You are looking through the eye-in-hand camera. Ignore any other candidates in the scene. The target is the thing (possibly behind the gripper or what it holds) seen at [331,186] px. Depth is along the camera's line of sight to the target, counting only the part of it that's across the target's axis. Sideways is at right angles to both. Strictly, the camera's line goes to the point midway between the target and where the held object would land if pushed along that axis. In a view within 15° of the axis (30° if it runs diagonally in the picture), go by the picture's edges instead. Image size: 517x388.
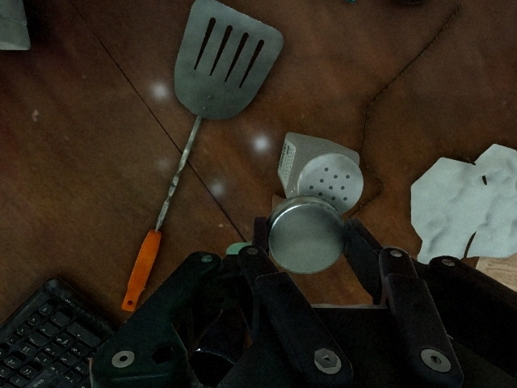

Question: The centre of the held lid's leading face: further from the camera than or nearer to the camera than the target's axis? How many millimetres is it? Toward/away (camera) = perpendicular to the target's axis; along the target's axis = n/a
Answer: 10 mm further
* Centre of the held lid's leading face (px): (304, 231)
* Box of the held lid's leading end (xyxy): [265, 193, 343, 265]
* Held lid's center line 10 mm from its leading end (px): (307, 239)
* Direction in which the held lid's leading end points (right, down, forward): [-0.01, -0.31, 0.95]
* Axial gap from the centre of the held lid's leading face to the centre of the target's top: 15 mm
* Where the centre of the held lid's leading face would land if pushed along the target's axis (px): (300, 221)
